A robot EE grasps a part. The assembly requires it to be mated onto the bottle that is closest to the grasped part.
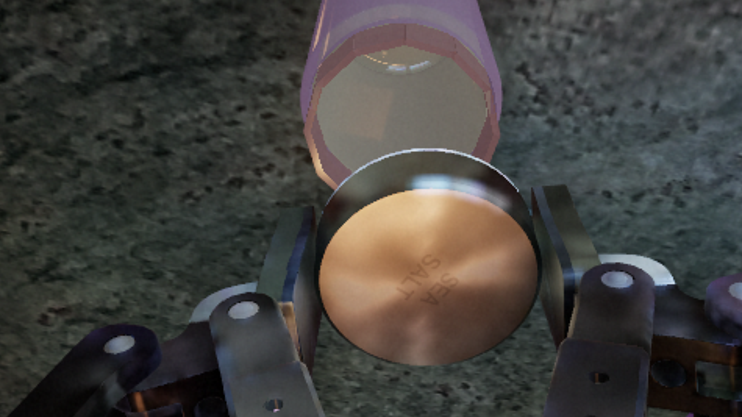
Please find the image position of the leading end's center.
x=424, y=243

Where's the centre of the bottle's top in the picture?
x=402, y=132

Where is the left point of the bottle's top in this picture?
x=304, y=137

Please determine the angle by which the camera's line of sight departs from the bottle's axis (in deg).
25°

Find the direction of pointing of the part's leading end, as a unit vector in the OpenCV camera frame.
[-0.03, -0.52, 0.85]

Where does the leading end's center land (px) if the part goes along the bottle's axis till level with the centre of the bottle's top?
x=424, y=233

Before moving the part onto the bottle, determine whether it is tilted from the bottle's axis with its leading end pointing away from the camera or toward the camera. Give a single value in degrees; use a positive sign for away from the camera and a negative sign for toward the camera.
-2

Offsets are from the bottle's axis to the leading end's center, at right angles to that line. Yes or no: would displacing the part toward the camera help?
Yes

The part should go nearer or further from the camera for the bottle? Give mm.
Nearer, 23.6 mm.

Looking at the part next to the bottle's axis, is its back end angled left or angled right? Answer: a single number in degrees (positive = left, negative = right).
-1

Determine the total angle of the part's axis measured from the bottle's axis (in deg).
2°
